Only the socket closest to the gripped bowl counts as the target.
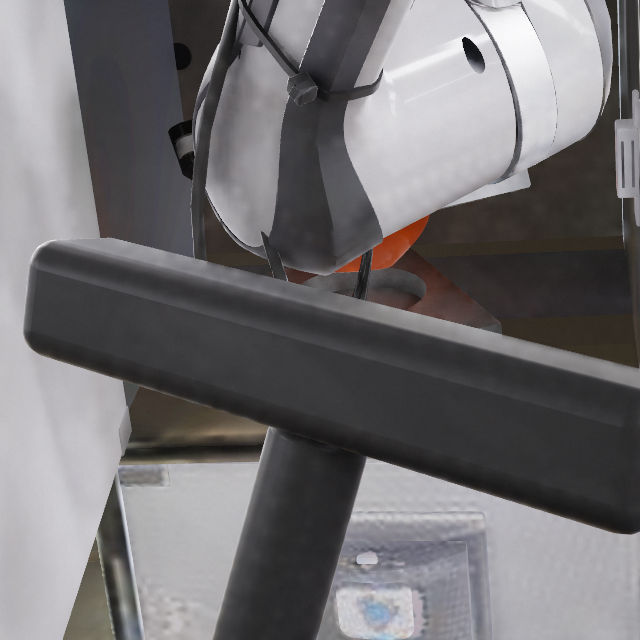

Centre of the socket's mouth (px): (358, 292)
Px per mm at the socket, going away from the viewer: 0.7
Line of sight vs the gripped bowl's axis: 84°
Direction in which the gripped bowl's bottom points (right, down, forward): [0.06, 0.99, 0.14]
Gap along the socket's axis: 11.7 mm
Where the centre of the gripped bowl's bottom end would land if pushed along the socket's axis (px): (354, 286)
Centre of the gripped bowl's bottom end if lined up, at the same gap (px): (356, 274)

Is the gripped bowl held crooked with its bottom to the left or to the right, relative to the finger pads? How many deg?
Can't tell exactly from this view: somewhere between 29° left and 36° right. A closer look or another angle would help.

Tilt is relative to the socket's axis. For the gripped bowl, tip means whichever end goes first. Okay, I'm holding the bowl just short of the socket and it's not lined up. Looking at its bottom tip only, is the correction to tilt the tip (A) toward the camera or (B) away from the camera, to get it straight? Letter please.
B

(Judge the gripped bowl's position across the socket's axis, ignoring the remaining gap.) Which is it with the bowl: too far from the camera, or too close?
Too far from the camera, 10.7 mm.

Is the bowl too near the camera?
No

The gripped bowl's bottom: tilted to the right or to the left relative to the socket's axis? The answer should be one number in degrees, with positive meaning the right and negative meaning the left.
-2

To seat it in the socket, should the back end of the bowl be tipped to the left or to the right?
left
